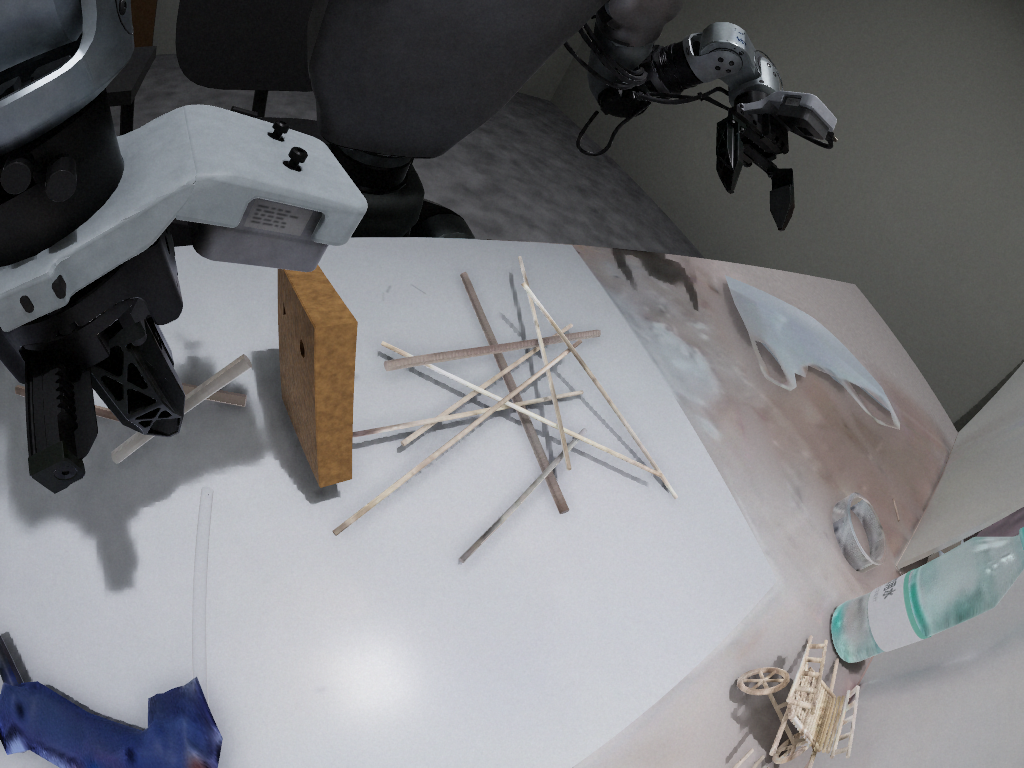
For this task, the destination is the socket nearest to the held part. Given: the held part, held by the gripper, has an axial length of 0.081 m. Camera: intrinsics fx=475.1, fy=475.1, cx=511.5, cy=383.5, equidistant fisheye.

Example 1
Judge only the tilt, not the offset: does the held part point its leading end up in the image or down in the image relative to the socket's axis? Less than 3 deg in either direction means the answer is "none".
Up

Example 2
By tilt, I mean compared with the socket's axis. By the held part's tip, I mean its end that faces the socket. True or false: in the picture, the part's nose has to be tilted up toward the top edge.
False

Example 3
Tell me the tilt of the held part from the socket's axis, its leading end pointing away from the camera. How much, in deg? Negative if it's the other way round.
-20

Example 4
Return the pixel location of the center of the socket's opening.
(302, 349)

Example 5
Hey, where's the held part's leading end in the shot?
(248, 361)

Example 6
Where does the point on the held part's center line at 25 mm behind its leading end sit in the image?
(201, 392)

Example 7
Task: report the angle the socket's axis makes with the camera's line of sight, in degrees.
78

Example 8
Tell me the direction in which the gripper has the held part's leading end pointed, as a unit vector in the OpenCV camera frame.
[0.83, -0.51, 0.21]

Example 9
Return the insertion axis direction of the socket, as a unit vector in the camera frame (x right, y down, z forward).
[0.79, -0.18, 0.59]

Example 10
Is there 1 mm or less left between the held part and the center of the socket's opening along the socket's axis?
No

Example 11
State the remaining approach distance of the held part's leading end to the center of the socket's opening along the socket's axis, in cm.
2.4 cm

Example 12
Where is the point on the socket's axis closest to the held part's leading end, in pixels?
(247, 358)

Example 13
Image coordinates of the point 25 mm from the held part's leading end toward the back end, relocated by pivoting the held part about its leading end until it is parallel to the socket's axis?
(190, 371)

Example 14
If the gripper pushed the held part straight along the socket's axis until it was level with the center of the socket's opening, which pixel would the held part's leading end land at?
(302, 351)
